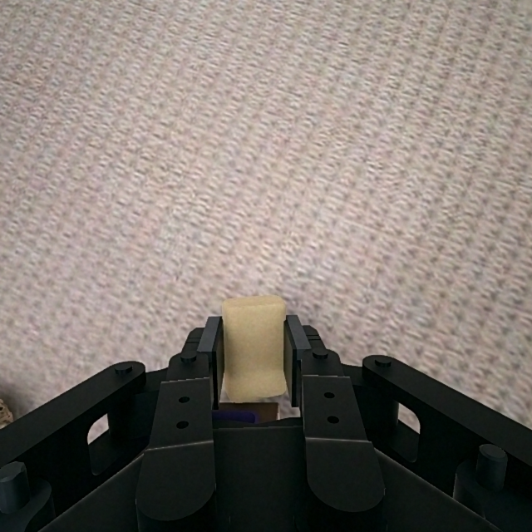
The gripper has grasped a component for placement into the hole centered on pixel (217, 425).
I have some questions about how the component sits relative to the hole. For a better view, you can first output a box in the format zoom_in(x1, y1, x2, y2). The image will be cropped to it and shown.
zoom_in(130, 250, 370, 490)
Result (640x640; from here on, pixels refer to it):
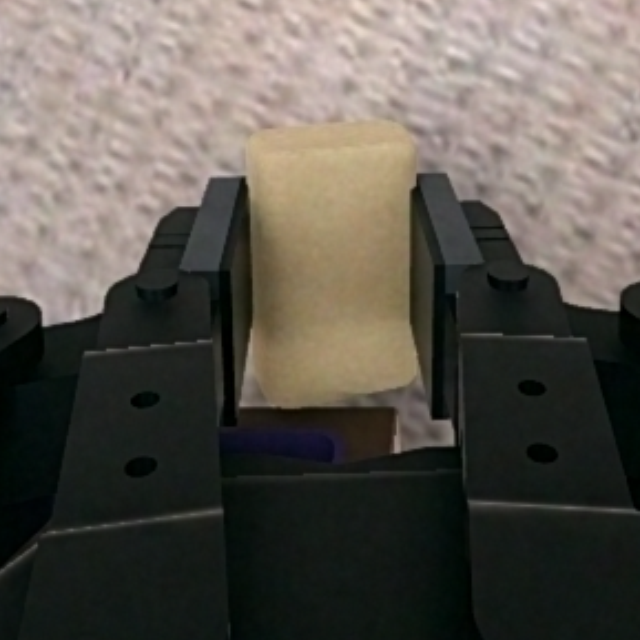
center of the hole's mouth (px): (234, 469)
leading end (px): (334, 377)
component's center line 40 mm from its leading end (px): (331, 145)
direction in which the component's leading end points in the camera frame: [0.00, 0.98, 0.22]
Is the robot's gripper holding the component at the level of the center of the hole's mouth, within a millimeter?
yes
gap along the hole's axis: 0.8 mm
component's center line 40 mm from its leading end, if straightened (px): (317, 144)
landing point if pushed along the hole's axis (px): (334, 381)
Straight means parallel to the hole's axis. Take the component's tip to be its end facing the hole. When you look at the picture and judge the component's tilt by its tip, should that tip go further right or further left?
The tip should go further right.
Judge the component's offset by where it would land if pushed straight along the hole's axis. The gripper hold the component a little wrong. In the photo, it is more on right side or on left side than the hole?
Right side
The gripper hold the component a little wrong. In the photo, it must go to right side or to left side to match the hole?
Left side
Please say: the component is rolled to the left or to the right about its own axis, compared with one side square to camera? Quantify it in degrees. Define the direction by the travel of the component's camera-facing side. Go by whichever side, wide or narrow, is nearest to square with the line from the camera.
right, 16 deg
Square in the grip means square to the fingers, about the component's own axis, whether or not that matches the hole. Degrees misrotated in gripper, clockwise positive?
-15°
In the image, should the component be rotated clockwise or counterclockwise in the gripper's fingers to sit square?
clockwise
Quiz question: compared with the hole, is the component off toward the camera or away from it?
Away from it
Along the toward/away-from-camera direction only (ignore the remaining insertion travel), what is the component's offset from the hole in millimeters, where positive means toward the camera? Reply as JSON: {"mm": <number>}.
{"mm": -19.6}
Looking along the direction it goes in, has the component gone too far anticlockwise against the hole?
Yes
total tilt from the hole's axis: 4 deg
